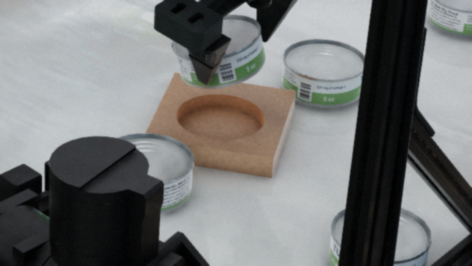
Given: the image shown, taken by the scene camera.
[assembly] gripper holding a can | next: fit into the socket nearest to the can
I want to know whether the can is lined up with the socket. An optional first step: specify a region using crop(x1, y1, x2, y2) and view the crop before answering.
crop(150, 10, 320, 180)
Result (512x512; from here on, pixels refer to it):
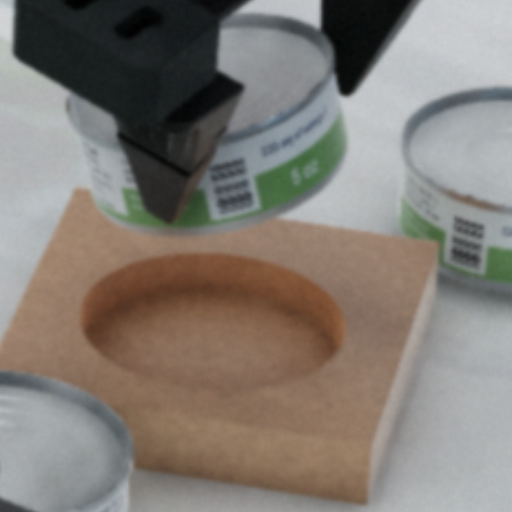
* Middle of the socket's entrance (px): [212, 320]
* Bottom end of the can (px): [222, 175]
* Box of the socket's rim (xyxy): [79, 252, 344, 391]
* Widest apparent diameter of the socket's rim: 265 px
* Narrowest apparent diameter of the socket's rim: 136 px
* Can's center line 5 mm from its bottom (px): [218, 161]
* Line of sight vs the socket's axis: 59.1°
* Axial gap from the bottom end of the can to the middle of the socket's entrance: 43.9 mm
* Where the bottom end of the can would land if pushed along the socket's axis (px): [214, 294]
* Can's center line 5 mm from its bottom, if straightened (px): [223, 161]

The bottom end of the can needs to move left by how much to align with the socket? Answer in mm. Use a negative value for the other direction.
0.1

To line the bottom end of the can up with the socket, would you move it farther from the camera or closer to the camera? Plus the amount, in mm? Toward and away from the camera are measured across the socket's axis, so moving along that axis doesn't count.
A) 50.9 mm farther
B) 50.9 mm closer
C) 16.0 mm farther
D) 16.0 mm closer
D

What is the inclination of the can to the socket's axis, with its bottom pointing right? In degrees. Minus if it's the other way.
14.8

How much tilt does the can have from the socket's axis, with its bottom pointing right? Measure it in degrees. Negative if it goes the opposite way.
14.8
